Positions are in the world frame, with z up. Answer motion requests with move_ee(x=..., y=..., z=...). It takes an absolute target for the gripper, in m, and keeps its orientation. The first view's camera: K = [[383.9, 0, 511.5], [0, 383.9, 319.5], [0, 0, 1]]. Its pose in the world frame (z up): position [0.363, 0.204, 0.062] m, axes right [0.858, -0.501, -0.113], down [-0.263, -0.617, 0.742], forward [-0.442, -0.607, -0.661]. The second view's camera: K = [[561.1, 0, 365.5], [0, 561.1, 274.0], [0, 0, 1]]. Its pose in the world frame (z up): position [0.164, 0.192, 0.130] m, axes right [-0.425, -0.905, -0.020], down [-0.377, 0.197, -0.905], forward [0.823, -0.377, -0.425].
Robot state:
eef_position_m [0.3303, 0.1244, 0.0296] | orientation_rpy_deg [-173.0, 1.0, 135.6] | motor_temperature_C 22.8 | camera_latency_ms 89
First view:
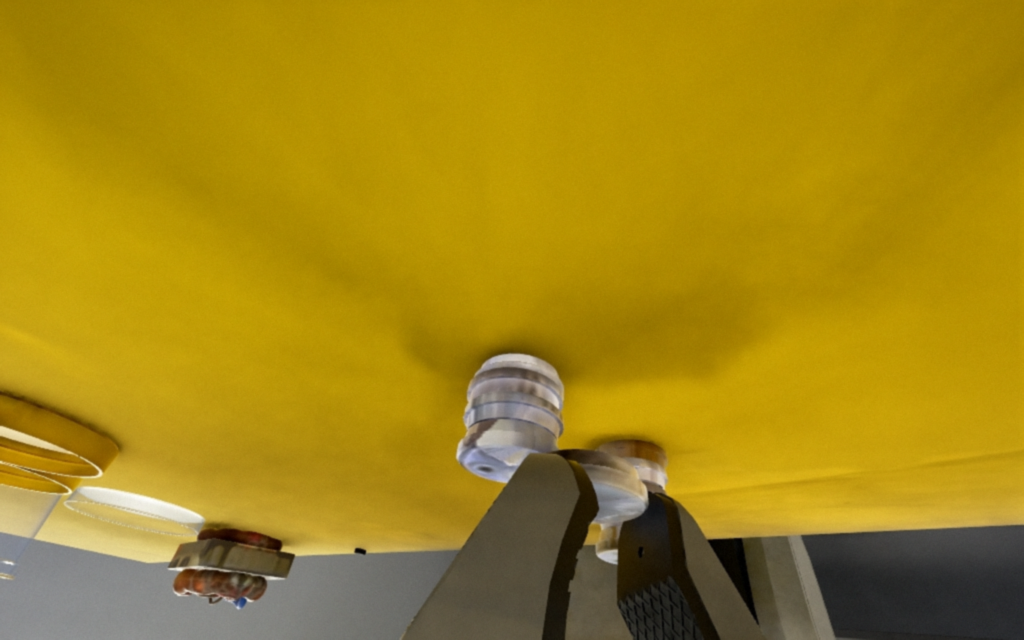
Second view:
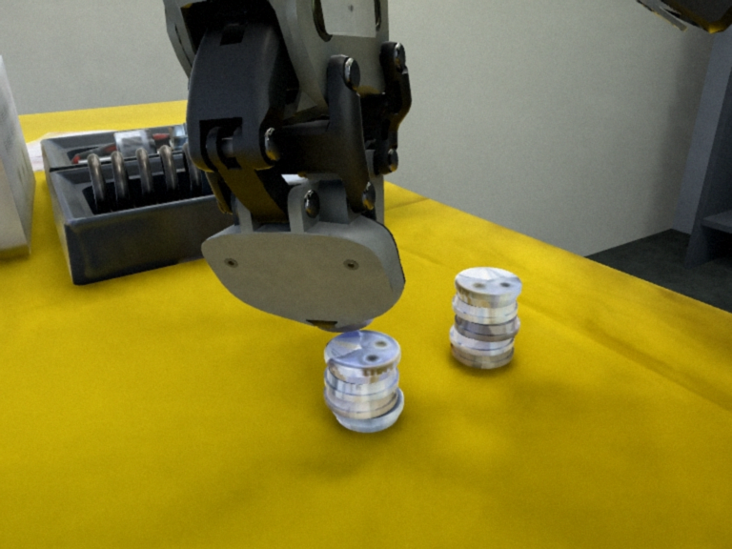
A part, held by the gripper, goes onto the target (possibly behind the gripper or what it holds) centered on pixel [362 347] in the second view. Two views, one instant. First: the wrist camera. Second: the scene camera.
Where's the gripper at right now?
[0.3303, 0.1244, 0.0296]
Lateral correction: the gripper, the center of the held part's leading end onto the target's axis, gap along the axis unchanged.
move_ee(x=0.3117, y=0.1255, z=0.0296)
